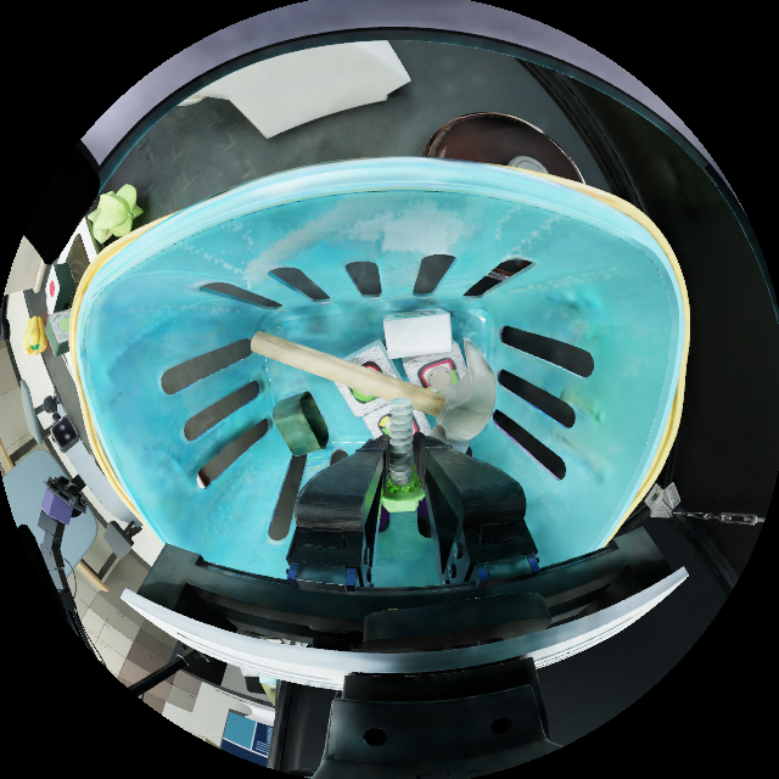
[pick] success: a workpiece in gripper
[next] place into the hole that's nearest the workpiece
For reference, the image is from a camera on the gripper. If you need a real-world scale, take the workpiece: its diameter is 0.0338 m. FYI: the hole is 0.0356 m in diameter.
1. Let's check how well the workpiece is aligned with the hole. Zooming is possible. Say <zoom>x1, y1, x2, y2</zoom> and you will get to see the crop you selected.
<zoom>220, 320, 540, 640</zoom>
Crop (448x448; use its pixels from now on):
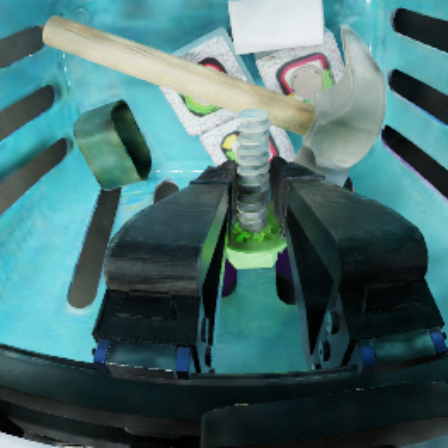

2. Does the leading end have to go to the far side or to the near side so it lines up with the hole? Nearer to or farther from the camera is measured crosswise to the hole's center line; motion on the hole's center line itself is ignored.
far side

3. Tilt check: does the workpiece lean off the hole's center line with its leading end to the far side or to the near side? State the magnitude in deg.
near side, 2°

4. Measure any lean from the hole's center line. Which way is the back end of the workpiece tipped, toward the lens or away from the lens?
Away from the lens

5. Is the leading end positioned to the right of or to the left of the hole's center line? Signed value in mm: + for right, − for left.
-6.1

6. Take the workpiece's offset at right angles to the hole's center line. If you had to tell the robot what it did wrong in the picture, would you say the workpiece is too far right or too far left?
I'd say it's too far left.

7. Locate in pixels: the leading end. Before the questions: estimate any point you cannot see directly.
(252, 248)

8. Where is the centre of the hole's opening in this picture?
(264, 297)

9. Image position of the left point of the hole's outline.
(230, 296)

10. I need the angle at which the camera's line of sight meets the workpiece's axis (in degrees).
48°

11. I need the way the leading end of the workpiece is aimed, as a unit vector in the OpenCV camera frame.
[0.01, 0.95, 0.32]

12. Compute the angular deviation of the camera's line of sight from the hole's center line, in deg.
39°

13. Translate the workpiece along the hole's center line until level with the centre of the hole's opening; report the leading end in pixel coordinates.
(251, 324)

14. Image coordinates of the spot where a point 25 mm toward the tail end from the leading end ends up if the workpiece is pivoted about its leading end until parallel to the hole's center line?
(252, 200)

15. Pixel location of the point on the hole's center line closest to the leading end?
(267, 221)
